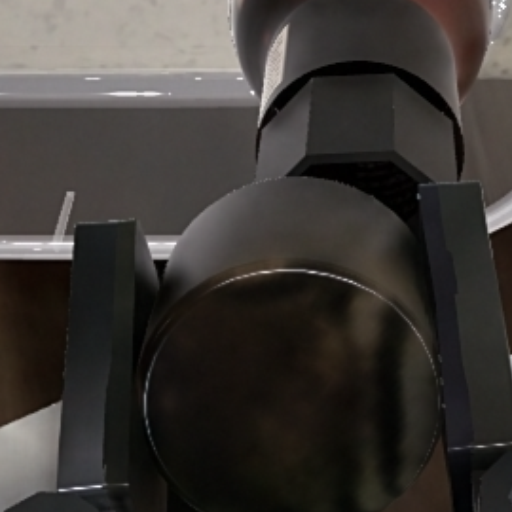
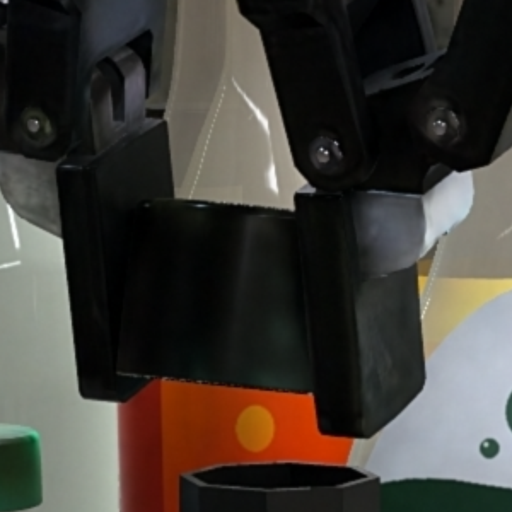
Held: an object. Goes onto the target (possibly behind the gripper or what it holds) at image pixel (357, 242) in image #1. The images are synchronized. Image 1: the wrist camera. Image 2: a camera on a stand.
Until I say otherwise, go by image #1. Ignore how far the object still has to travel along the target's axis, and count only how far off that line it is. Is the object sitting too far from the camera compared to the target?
Yes
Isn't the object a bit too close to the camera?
No
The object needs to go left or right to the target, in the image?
Right
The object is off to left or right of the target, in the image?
Left
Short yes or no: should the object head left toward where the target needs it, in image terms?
No
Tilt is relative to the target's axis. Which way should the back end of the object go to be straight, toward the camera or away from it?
Away from the camera, by 10°.
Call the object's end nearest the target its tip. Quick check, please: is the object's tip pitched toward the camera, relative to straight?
No
